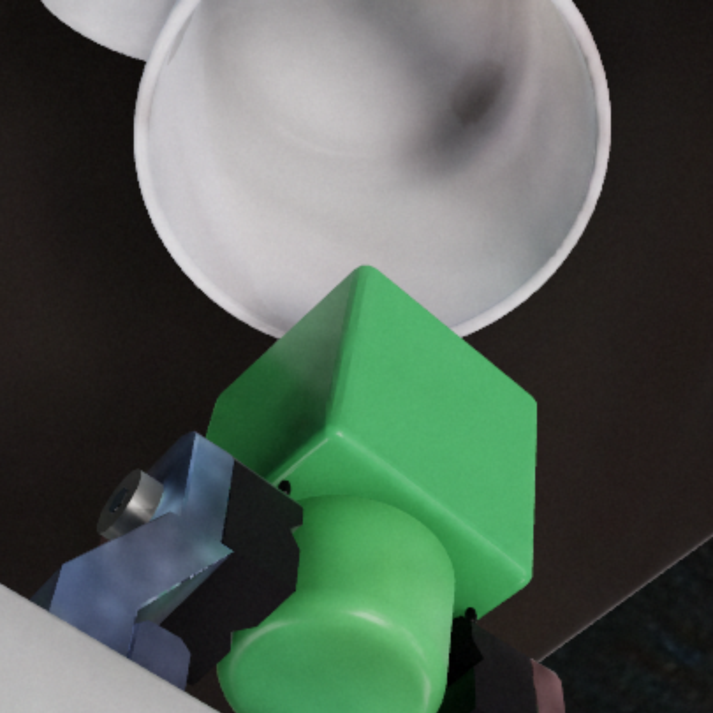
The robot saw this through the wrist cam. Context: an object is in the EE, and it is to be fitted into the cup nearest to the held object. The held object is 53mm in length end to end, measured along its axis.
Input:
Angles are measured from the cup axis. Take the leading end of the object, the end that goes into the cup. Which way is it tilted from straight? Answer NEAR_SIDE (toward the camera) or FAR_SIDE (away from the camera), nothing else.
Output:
NEAR_SIDE
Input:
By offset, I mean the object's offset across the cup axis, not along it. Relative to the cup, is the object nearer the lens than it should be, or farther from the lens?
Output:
Farther
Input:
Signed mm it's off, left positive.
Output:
1.6 mm
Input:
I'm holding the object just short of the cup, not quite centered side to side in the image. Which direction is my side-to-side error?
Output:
Leftward.
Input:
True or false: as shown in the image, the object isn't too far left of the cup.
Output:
False
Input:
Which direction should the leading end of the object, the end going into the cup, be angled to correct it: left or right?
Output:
left
